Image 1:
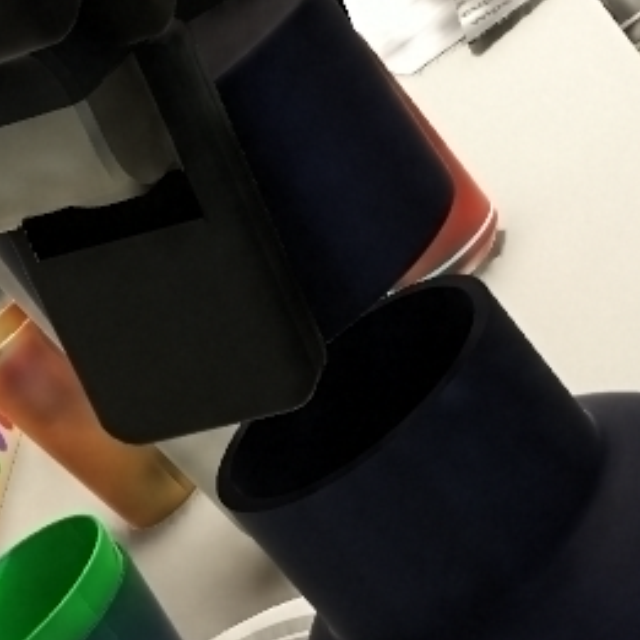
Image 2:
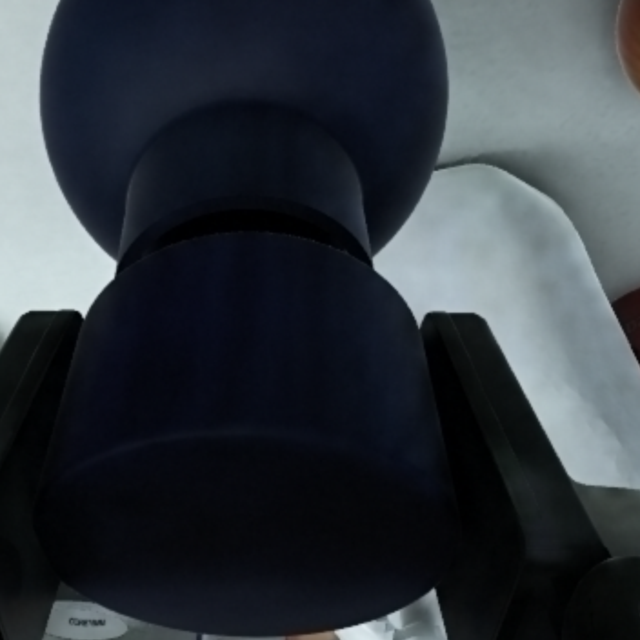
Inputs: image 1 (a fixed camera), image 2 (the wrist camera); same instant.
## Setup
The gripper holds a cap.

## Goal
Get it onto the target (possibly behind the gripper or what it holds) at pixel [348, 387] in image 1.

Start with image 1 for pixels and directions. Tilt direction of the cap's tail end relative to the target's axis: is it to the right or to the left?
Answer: Right
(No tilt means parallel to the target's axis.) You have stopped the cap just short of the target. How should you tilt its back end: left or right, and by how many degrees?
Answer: Left, 4°
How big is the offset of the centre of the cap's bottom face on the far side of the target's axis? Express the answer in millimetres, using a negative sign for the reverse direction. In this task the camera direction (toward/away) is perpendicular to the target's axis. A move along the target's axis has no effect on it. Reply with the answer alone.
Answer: -1.2
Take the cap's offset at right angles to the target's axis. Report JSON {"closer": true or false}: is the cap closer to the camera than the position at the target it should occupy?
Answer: {"closer": true}
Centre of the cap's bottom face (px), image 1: [286, 293]
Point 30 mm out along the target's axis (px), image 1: [171, 176]
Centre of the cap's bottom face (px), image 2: [248, 369]
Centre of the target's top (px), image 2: [244, 305]
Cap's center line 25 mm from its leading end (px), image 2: [243, 549]
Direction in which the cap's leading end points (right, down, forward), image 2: [0.04, -0.75, 0.66]
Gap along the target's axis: 12.9 mm
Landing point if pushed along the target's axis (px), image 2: [247, 296]
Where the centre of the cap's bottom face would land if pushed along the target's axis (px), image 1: [360, 383]
